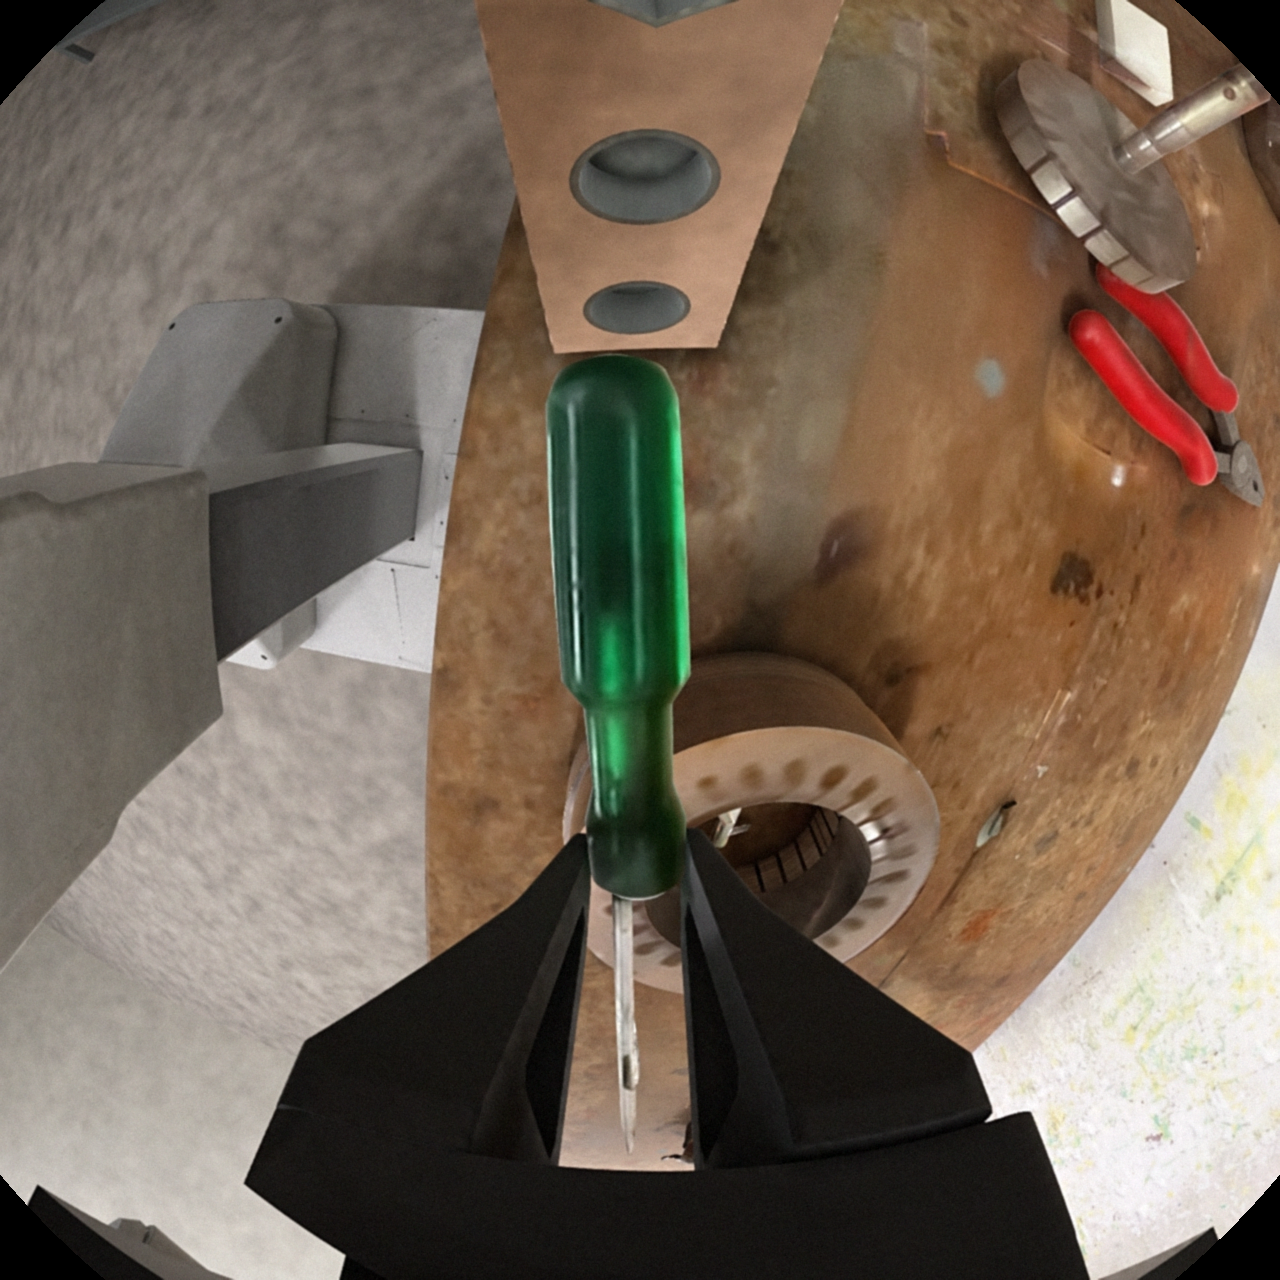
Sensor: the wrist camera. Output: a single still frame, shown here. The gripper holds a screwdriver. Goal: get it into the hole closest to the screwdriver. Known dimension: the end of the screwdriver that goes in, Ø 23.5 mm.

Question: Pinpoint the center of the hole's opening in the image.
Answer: (645, 181)
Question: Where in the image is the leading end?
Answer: (610, 361)
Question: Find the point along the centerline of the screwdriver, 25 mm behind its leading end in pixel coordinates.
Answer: (615, 494)
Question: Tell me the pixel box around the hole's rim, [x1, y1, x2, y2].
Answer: [579, 136, 711, 219]
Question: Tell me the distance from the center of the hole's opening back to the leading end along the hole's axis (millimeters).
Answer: 35
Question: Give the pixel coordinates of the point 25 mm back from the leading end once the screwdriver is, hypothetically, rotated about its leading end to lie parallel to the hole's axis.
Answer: (617, 491)
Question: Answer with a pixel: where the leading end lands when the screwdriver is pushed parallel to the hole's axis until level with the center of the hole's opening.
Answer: (603, 217)
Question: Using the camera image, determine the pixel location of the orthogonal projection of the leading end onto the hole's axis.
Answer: (658, 329)
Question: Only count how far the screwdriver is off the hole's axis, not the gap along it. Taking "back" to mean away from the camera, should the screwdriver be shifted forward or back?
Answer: forward
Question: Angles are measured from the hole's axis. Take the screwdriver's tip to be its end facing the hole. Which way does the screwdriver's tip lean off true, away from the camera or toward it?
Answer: Toward
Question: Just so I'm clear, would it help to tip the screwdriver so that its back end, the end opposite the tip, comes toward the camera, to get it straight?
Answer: Yes
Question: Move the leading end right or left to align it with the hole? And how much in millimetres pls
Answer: 9 mm right
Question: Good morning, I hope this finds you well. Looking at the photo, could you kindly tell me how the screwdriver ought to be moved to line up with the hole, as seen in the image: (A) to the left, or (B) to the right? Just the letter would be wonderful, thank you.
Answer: B
